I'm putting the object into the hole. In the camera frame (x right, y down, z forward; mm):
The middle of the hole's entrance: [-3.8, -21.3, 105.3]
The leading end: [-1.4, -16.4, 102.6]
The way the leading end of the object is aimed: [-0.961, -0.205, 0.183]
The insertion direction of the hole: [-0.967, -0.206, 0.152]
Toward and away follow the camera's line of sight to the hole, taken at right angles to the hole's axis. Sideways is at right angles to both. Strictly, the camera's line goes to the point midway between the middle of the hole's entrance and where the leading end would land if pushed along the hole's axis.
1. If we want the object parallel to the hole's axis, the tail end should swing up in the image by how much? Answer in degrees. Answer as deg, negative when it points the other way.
-0.3
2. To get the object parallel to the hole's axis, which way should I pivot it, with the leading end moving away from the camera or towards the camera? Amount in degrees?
Towards, 1.8°
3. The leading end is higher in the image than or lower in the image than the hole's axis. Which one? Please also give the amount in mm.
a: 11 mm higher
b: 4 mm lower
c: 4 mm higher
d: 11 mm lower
b
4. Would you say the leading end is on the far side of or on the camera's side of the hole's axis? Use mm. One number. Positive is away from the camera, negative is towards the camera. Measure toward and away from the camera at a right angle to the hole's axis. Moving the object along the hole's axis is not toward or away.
-3
